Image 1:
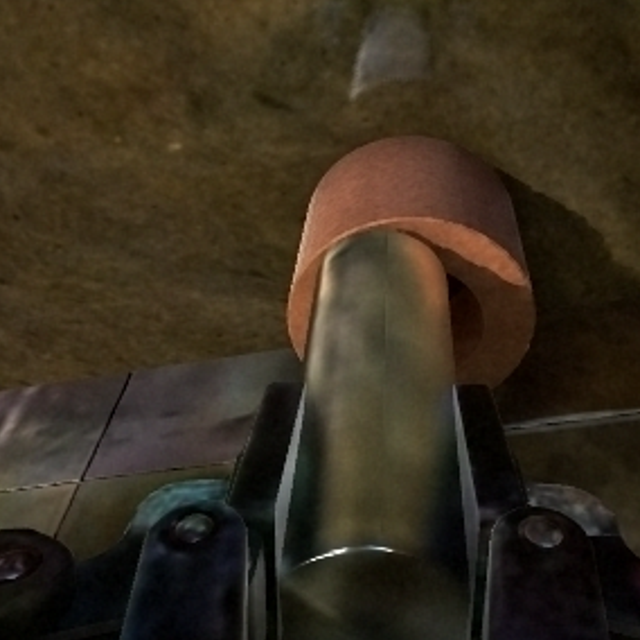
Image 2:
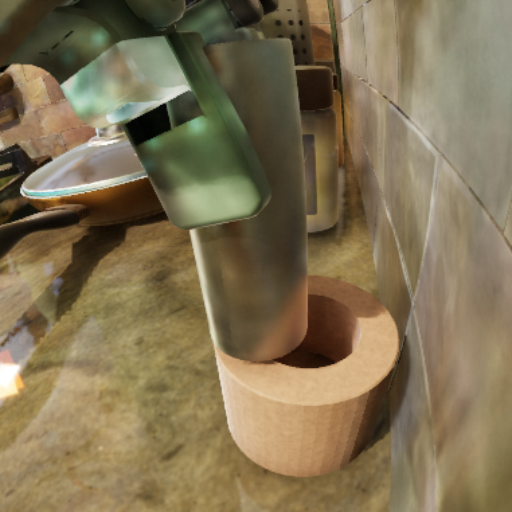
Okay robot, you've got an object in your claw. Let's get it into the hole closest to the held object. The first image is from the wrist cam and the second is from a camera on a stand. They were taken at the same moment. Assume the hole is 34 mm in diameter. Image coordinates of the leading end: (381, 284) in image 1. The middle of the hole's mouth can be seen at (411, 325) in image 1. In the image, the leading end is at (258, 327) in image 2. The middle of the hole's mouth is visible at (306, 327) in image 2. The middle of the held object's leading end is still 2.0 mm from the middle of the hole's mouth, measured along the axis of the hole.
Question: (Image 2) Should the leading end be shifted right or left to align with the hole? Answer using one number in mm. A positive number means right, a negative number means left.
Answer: 15
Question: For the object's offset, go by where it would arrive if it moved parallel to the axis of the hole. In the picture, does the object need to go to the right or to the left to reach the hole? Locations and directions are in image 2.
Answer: It needs to go to the right.
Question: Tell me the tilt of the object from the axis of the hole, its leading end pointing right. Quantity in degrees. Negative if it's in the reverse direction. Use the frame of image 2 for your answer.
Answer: 0
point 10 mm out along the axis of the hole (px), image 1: (411, 353)
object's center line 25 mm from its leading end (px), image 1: (379, 359)
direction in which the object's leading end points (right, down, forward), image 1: [0.00, -0.53, 0.85]
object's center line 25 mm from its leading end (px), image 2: (251, 255)
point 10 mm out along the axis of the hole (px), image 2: (307, 301)
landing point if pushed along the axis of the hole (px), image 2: (259, 333)
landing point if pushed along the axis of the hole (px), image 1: (381, 278)
